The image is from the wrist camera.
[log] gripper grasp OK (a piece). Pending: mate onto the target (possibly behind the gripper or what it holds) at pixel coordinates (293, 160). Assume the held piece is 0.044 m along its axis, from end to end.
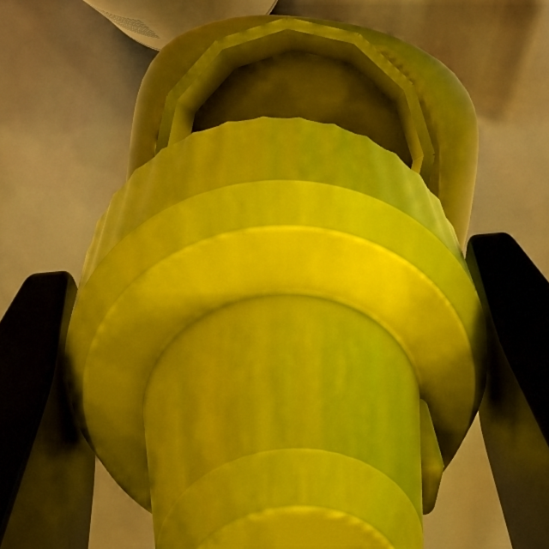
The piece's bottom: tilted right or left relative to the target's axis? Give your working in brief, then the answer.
Bottom at x=275, y=294
30 mm back along its center line: x=286, y=469
If it were straight, that would be at x=254, y=326
The difference has a component of 28.5 px right
At about 12.22 px/mm, that's 28.5 / 12.22 = 2.3 mm
Its top leans asin(2.3 / 30) = 4° that way, so its bottom points left
=> left
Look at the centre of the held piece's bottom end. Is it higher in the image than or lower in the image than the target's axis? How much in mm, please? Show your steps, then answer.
Bottom at x=275, y=294, target at x=293, y=160
Gap along the axis ≈ 16.5 mm
Pushed straight on, it lands at x=283, y=282
Its miss has a component of 121.9 px down in the image
Scale that way ≈ 7.93 px/mm
Offset = 121.9 / 7.93 = 15.4 mm
=> lower, 15.4 mm
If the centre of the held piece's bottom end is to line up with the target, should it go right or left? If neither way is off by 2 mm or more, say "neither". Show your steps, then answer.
Bottom at x=275, y=294, target at x=293, y=160
Gap along the axis ≈ 16.5 mm
Pushed straight on, it lands at x=283, y=282
Its miss has a component of 10.4 px left
Scale that way ≈ 7.92 px/mm
Offset = 10.4 / 7.92 = 1.3 mm
=> neither
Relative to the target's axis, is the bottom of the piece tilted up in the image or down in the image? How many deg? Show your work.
Bottom at x=275, y=294
30 mm back along its center line: x=286, y=469
If it were straight, that would be at x=254, y=326
The difference has a component of 150.2 px down in the image
At about 12.09 px/mm, that's 150.2 / 12.09 = 12.4 mm
Its top leans asin(12.4 / 30) = 24° that way, so its bottom points up in the image
=> up, 24°
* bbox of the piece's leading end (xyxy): [85, 115, 459, 443]
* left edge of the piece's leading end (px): x=85, y=301
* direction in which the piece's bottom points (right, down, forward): [-0.08, -0.47, 0.88]
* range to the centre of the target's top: 12.6 cm
